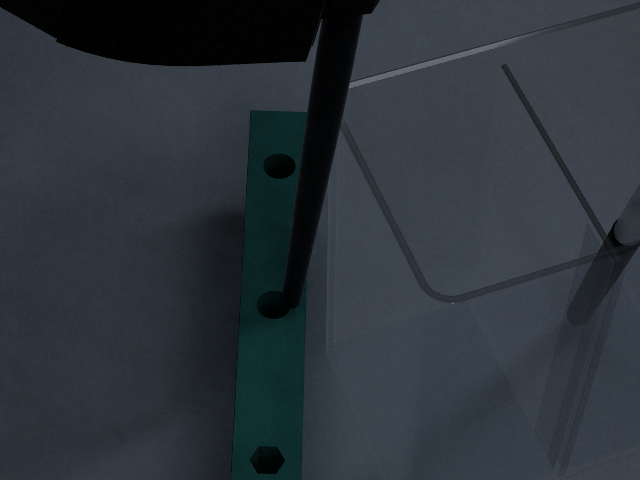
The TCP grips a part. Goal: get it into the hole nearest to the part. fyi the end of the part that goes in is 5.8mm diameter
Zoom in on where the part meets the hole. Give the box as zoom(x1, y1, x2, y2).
zoom(210, 230, 340, 360)
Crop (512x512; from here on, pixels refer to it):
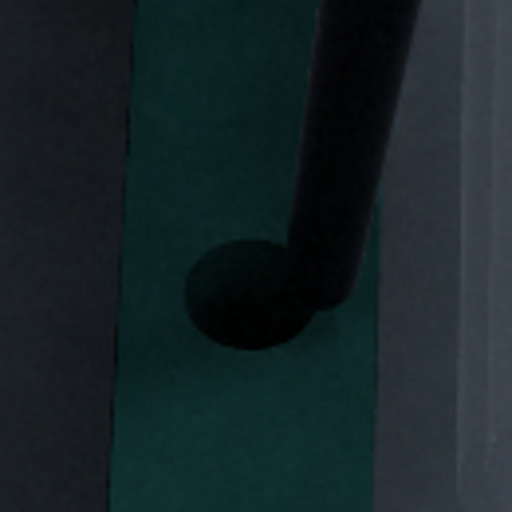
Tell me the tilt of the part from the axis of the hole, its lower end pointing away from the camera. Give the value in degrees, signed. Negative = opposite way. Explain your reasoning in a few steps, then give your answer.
Lower end at [317, 293]
20 mm back along its center line: [350, 106]
If it were straight, that would be at [321, 95]
The difference has a component of 9.6 px towards the camera
At about 14.12 px/mm, that's 9.6 / 14.12 = 0.7 mm
Its top leans asin(0.7 / 20) = 2° that way, so its lower end points away from the camera
Final answer: 2
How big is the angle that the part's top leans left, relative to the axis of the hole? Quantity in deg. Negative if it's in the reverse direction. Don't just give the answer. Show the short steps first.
Lower end at [317, 293]
20 mm back along its center line: [350, 106]
If it were straight, that would be at [321, 95]
The difference has a component of 29.0 px right
At about 17.45 px/mm, that's 29.0 / 17.45 = 1.7 mm
Its top leans asin(1.7 / 20) = 5° that way, so its lower end points left
Final answer: -5
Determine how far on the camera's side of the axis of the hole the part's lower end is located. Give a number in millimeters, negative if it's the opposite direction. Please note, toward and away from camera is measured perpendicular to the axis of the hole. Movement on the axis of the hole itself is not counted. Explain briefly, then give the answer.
Lower end at [317, 293], hole at [251, 294]
Gap along the axis ≈ 3.0 mm
Pushed straight in, it lands at [316, 321]
Its miss has a component of 26.5 px towards the camera
Scale that way ≈ 13.78 px/mm
Offset = 26.5 / 13.78 = 1.9 mm
Final answer: 1.9
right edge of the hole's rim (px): [318, 295]
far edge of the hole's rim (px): [252, 238]
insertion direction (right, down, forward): [-0.03, 0.59, 0.80]
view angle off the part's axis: 33°
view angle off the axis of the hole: 34°
